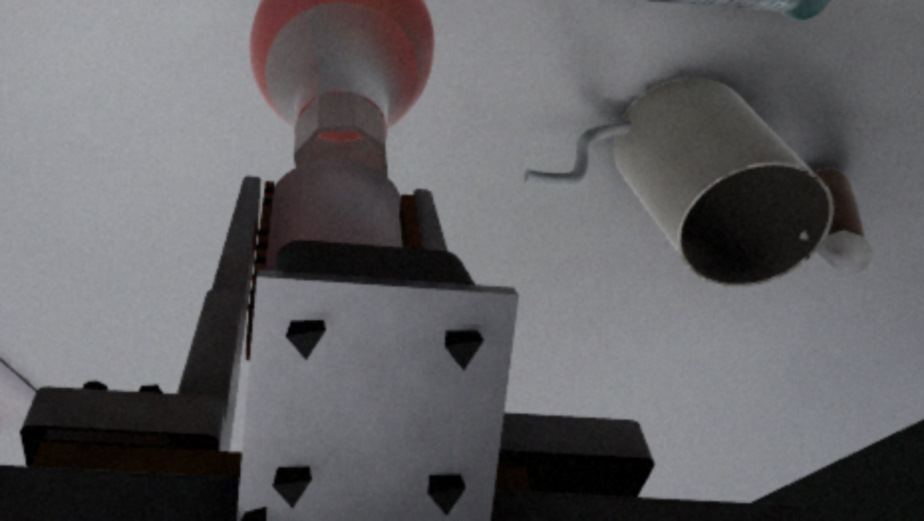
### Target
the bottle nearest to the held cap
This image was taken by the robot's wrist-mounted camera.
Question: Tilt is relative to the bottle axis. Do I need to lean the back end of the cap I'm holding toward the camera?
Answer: Yes.
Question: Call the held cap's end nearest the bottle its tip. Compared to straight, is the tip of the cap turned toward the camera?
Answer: Yes
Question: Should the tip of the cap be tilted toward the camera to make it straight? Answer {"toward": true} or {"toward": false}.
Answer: {"toward": false}
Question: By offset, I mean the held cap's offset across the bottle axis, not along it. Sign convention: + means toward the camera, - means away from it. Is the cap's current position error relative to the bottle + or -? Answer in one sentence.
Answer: The error is -.
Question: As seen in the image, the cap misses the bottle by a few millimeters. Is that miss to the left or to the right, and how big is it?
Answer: To the left, 1.5 mm
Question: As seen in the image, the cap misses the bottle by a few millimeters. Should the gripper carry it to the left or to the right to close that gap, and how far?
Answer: To the right, 1.5 mm
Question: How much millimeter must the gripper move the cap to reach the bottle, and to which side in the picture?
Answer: 1.5 mm to the right
